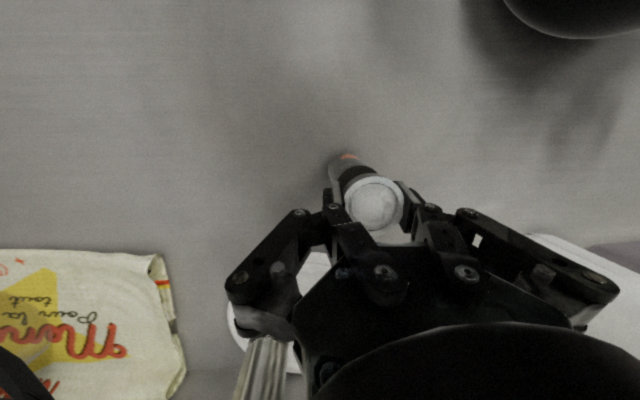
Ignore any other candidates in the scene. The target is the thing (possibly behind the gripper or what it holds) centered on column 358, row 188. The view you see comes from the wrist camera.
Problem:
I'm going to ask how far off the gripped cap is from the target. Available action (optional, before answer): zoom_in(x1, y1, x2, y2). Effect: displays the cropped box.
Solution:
zoom_in(310, 140, 440, 270)
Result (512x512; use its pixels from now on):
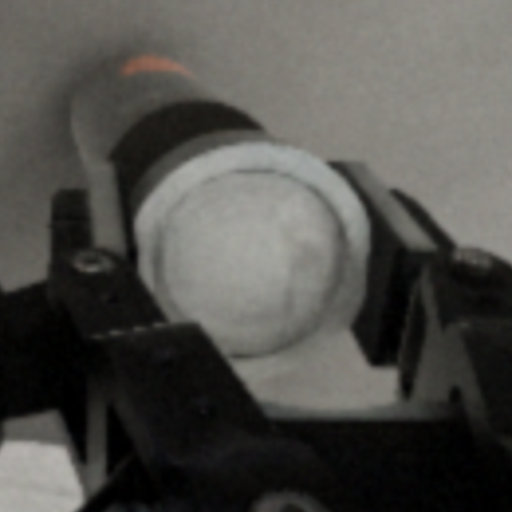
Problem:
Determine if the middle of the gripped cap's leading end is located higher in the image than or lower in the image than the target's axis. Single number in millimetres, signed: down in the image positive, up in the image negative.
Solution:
-1.5
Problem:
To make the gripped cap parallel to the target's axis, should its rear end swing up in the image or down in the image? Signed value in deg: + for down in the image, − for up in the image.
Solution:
3
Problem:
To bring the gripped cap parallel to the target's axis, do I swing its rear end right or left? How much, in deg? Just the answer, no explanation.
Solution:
right, 3 degrees
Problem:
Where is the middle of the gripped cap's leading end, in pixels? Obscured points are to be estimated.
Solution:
(233, 244)
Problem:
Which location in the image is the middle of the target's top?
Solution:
(192, 192)
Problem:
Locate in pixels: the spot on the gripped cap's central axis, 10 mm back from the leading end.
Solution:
(244, 261)
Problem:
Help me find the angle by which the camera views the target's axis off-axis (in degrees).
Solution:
20 degrees
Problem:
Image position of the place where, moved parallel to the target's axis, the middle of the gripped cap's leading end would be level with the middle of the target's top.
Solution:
(189, 185)
